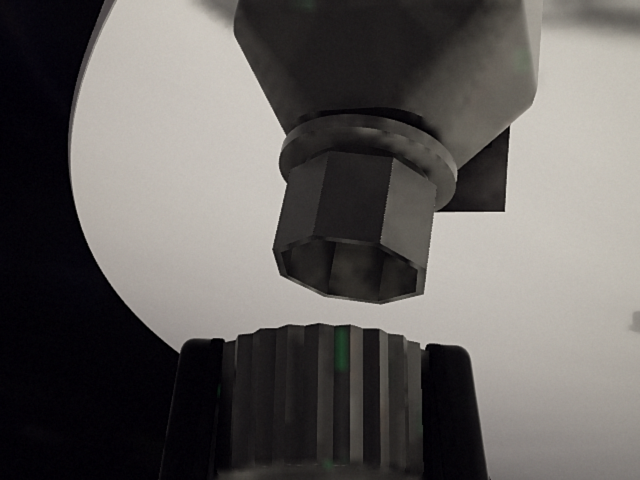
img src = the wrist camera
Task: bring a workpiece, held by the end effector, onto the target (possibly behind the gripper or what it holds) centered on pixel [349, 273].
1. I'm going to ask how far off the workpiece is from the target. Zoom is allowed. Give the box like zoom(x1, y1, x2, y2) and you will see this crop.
zoom(160, 100, 540, 480)
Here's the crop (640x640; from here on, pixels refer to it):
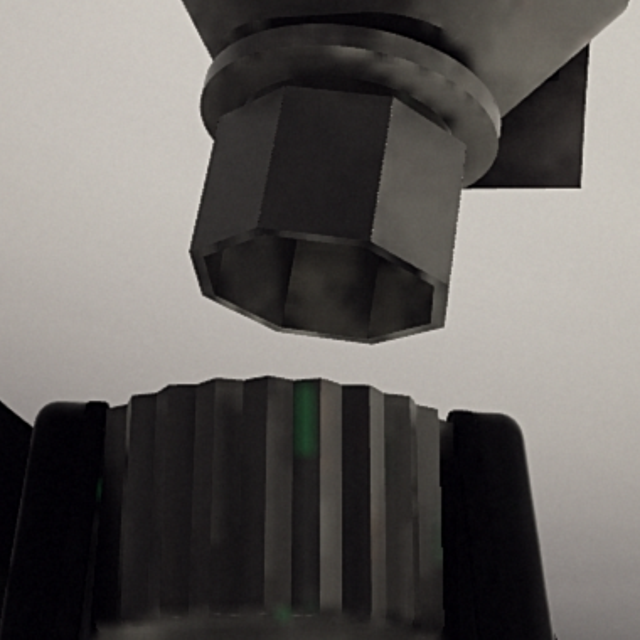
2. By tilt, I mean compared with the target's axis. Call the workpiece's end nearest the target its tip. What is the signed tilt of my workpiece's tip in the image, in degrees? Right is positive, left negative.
-9°
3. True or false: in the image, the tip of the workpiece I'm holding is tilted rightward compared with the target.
False
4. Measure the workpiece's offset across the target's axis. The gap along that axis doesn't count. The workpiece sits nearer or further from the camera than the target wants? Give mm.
Nearer, 4.7 mm.
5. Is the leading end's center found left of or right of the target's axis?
Left
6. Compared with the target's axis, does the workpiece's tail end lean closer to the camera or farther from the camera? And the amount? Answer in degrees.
Closer, 1°
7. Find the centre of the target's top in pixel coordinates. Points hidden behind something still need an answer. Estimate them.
(319, 291)
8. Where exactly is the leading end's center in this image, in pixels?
(275, 438)
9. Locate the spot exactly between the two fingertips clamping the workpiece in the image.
(274, 455)
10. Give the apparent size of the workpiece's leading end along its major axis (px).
361 px
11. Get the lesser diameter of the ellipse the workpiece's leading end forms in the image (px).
112 px
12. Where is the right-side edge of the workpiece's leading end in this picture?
(453, 443)
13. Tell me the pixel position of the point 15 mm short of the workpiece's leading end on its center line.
(272, 604)
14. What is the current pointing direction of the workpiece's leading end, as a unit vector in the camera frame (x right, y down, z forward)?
[0.02, -0.89, 0.45]
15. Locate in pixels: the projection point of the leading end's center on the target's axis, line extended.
(291, 455)
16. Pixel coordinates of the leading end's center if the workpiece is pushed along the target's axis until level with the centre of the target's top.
(305, 269)
